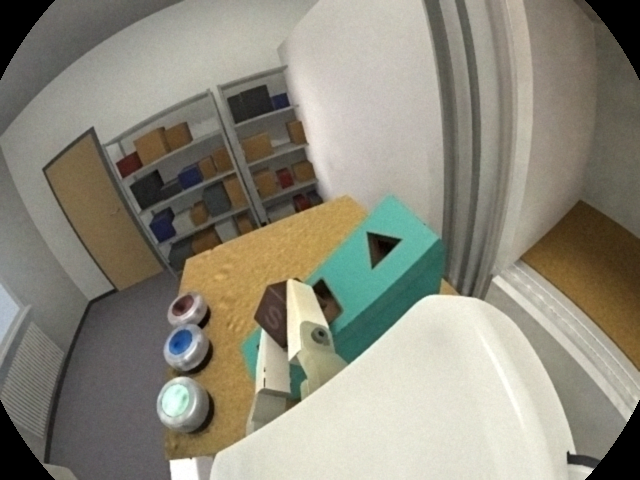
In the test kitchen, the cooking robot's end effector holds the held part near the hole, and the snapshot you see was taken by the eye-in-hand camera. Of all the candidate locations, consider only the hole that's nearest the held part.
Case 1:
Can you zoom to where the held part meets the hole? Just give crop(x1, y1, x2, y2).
crop(250, 250, 360, 360)
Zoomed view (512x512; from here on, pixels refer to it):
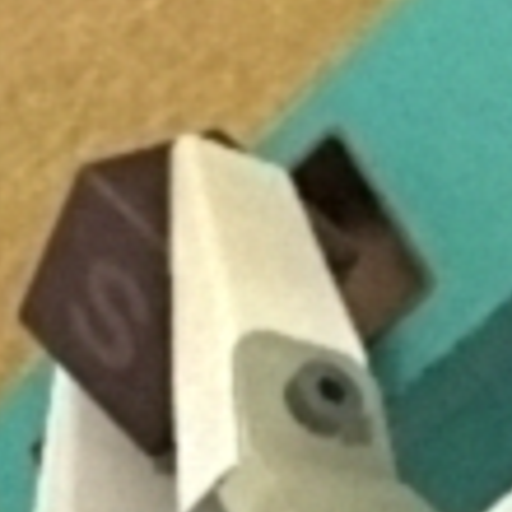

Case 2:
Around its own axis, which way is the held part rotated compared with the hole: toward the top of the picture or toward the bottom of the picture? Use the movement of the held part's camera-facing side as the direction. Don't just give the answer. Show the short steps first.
Across its leading end, its midline runs from [182, 197] to [322, 324]
Matched to the hole, that would run from [189, 185] to [313, 335]
So it's rolled about 10° toward the top of the picture
Answer: Up

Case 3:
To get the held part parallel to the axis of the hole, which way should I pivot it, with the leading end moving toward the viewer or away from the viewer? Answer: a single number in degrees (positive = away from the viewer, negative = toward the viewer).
-7

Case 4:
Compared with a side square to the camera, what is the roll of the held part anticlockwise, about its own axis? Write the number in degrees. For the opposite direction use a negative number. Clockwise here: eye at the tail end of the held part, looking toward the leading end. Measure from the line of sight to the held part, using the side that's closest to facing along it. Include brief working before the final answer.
Across its leading end, its midline runs from [182, 197] to [322, 324]
Square to the camera, that would run from [209, 168] to [291, 349]
So it's rolled about 30° anticlockwise
Answer: 30

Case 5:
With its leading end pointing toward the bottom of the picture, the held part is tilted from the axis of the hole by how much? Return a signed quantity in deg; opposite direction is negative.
-21

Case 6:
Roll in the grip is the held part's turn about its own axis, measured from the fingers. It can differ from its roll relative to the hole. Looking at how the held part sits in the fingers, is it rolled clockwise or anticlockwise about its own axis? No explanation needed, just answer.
Anticlockwise
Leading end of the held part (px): [249, 259]
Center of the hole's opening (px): [312, 267]
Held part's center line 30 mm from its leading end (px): [121, 314]
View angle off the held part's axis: 40°
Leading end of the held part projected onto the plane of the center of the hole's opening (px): [314, 270]
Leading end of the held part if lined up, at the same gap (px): [247, 256]
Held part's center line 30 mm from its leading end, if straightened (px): [107, 233]
